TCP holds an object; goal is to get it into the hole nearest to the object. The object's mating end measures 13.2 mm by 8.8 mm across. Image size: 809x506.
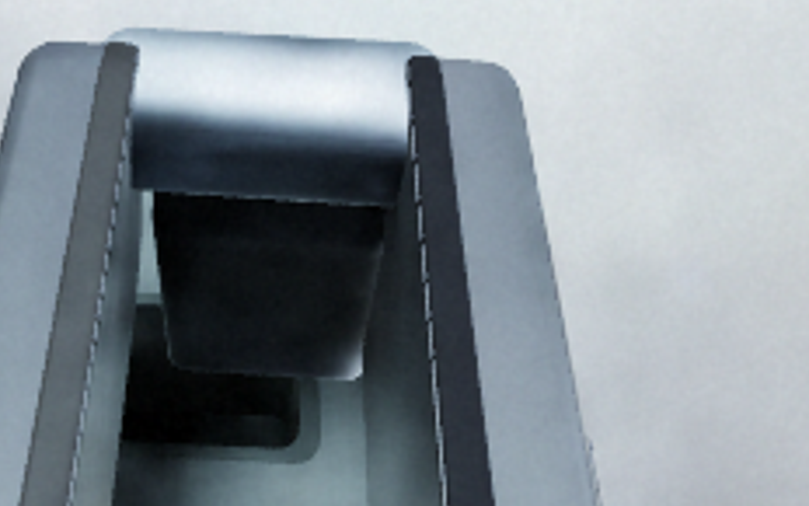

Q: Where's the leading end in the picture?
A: (266, 326)
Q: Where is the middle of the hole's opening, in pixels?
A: (189, 372)
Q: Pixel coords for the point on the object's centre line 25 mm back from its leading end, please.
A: (274, 76)
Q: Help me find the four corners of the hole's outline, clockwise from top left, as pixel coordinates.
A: (90, 302), (300, 310), (299, 449), (68, 439)
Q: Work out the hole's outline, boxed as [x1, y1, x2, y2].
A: [68, 302, 300, 449]
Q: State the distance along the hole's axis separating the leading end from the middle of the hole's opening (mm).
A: 0.2 mm
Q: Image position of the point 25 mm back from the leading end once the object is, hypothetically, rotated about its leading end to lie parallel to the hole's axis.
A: (273, 65)
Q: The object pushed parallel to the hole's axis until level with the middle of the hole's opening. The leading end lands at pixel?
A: (266, 327)
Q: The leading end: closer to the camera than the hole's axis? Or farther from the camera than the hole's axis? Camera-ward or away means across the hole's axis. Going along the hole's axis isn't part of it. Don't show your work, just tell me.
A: farther
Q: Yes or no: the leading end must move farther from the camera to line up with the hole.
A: no
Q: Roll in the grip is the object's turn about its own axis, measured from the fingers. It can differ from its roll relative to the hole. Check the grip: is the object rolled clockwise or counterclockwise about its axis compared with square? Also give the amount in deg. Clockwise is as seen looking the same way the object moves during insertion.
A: clockwise, 1 degree
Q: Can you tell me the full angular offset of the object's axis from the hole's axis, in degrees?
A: 2 degrees
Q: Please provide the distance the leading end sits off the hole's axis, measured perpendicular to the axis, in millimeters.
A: 6.2 mm
